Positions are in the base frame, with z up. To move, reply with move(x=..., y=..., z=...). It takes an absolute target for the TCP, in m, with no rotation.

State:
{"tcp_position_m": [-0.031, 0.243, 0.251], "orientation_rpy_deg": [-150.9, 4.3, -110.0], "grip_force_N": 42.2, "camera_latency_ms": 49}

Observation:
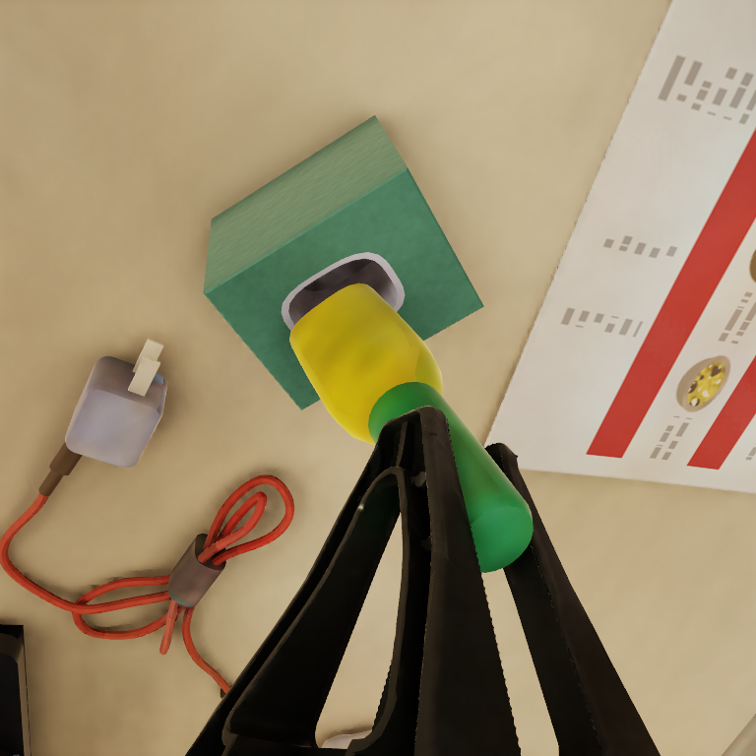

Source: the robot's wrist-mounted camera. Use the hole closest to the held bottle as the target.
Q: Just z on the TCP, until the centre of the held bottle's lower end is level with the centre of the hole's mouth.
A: move(x=-0.031, y=0.243, z=0.243)
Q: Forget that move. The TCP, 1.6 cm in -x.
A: move(x=-0.047, y=0.243, z=0.251)
